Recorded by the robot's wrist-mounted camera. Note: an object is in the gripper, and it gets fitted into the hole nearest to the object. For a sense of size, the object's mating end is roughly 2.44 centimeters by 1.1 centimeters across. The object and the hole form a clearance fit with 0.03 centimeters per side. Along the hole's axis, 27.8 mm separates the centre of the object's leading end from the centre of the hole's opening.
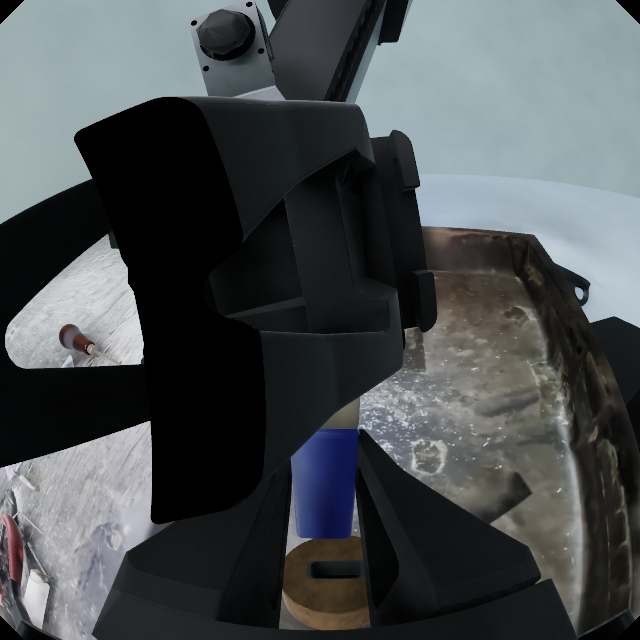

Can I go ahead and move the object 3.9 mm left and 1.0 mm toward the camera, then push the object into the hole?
No. That move goes the wrong way. Tilt the object's tail end 4.3° left and 8.9° away from the camera, pivoting on its leading end. Roll it 2.8° clockwise, as seen from its tail end. Shift the object 3.9 mm right and 1.0 mm toward the camera. Then slide it straight in.
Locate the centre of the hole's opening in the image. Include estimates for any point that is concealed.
x=335, y=569
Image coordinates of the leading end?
x=323, y=532
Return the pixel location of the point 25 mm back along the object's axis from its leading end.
x=324, y=495
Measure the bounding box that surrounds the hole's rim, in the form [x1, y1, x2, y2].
[310, 561, 361, 578]
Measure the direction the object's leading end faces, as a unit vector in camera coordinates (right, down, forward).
[-0.01, 0.98, 0.20]
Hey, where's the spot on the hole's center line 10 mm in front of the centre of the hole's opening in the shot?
x=334, y=557
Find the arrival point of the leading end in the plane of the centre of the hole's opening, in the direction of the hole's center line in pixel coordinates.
x=327, y=568
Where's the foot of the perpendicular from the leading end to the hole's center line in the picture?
x=332, y=533
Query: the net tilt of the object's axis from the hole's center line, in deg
9.9
